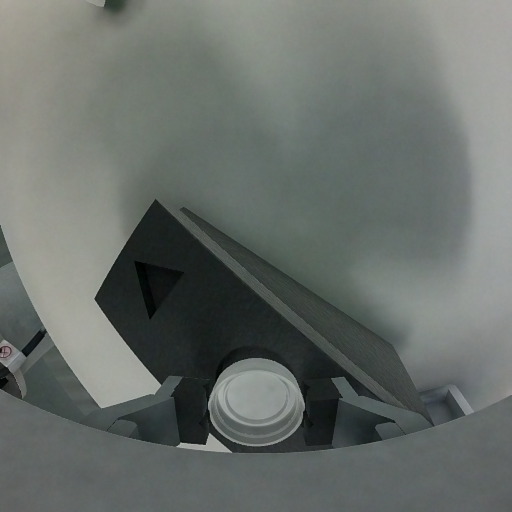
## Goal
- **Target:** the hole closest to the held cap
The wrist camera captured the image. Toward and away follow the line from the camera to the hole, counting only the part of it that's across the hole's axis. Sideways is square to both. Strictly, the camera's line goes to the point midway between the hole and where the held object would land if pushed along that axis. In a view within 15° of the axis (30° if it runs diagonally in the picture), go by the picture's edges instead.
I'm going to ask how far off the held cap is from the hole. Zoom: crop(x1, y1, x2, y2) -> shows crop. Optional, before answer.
crop(170, 310, 330, 470)
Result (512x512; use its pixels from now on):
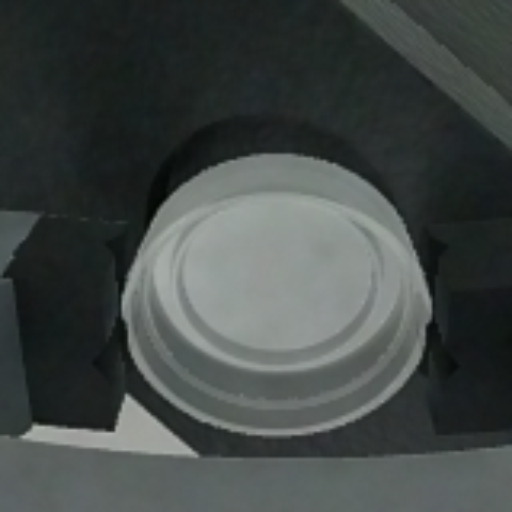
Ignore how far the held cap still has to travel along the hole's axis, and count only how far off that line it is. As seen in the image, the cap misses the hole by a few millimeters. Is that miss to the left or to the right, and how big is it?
To the right, 2.8 mm
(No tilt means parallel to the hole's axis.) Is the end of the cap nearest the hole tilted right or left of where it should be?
left
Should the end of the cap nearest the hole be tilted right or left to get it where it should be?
right
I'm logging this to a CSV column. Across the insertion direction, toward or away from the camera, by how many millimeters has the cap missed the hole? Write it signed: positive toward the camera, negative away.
-0.7
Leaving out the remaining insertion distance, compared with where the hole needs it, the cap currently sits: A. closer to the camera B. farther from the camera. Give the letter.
B
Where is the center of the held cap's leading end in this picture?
[277, 271]
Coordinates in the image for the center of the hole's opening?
[270, 240]
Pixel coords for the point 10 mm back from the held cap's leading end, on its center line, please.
[276, 317]
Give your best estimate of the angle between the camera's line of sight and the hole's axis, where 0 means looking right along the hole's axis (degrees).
28
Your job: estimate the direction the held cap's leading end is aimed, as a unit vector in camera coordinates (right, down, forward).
[0.01, 0.00, 1.00]
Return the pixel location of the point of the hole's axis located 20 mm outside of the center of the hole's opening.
[215, 314]
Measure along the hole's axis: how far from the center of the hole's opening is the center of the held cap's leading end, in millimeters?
4.3 mm
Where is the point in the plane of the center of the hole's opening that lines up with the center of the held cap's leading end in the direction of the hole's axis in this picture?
[286, 256]
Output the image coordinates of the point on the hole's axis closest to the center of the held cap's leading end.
[260, 254]
